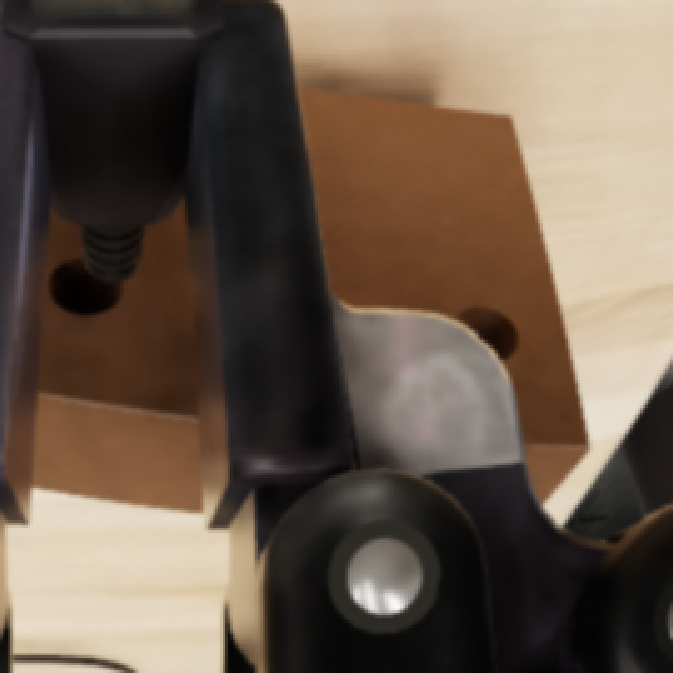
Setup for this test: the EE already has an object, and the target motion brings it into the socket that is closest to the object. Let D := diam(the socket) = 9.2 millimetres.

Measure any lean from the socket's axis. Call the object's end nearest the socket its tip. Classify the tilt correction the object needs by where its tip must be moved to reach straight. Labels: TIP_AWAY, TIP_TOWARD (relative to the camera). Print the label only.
TIP_TOWARD
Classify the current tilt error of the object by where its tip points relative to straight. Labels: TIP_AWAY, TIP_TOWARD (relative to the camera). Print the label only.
TIP_AWAY
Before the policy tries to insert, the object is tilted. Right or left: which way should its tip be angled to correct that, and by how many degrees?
Left, 3 degrees
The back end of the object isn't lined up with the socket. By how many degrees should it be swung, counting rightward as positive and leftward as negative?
+3°
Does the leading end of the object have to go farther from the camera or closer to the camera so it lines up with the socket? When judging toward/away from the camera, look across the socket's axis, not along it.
farther
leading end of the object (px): [112, 258]
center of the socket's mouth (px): [85, 286]
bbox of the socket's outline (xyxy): [47, 258, 122, 315]
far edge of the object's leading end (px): [114, 233]
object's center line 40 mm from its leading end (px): [113, 34]
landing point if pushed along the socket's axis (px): [104, 325]
